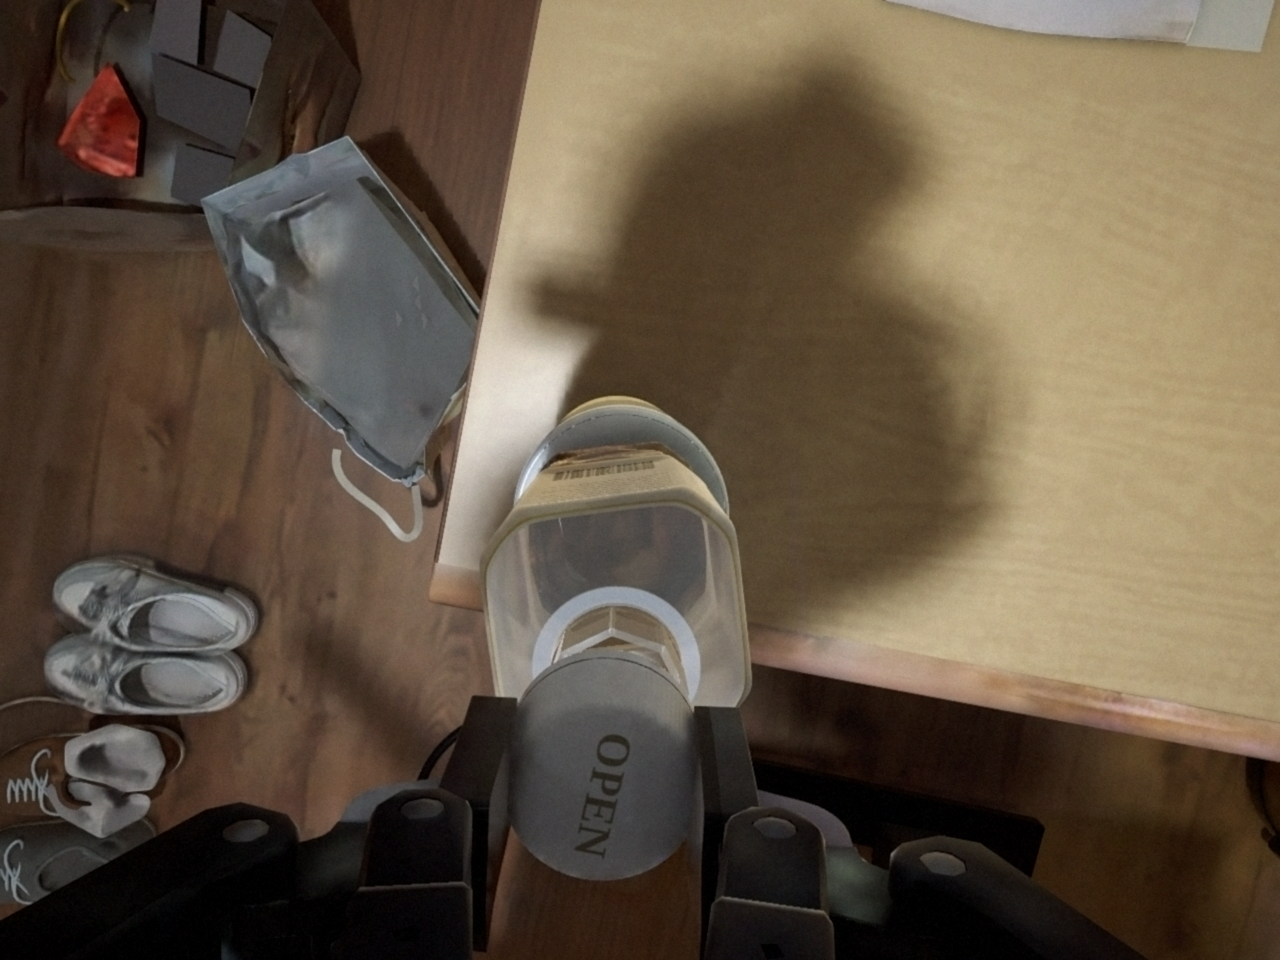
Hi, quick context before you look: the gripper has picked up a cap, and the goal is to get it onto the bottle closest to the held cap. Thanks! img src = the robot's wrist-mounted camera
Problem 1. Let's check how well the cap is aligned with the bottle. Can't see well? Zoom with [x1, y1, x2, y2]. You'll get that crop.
[380, 550, 740, 910]
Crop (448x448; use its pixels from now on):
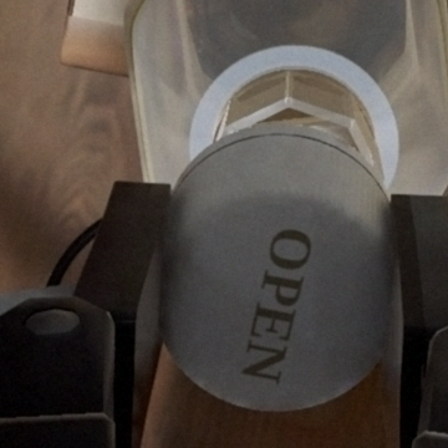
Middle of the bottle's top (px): [292, 186]
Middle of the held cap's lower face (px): [279, 230]
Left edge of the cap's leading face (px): [163, 226]
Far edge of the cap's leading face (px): [275, 336]
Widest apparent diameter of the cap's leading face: 230 px
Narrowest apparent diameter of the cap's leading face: 212 px
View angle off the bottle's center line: 17.8 deg
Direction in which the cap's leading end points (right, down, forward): [-0.01, -0.20, 0.98]
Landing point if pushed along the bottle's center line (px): [280, 208]
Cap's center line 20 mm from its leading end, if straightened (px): [276, 288]

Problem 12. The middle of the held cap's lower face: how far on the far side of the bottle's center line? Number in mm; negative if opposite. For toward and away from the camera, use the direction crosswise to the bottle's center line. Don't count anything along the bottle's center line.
+3

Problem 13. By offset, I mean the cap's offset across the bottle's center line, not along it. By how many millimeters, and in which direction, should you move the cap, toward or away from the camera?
3 mm toward the camera

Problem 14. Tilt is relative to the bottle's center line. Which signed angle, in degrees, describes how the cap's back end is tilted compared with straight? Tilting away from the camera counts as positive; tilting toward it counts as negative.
+5.6°

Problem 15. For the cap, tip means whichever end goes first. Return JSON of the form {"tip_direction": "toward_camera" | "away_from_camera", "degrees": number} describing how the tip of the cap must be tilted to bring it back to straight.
{"tip_direction": "away_from_camera", "degrees": 5.6}
